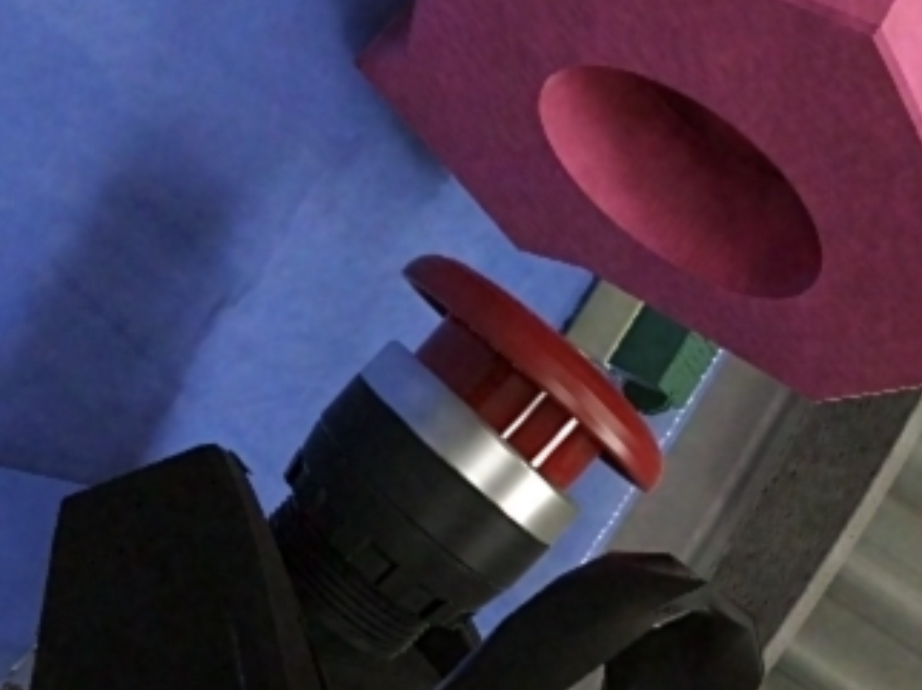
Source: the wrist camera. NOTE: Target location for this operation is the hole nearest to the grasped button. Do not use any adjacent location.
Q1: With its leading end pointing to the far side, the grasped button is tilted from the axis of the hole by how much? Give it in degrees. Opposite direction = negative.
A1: -9

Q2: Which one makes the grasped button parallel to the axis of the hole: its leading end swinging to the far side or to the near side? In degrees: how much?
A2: Far side, 9 degrees

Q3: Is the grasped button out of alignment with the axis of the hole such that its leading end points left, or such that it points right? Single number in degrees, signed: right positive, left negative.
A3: +4
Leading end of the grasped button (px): (560, 342)
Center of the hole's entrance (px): (675, 190)
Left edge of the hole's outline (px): (540, 93)
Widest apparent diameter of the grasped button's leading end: 277 px
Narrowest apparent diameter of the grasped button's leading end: 30 px
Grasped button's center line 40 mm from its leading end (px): (318, 601)
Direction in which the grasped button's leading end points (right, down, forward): [0.67, -0.74, 0.02]
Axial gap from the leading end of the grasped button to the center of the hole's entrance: 2.33 cm
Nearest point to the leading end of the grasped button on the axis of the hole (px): (562, 343)
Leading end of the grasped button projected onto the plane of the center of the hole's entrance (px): (673, 188)
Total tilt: 9 degrees
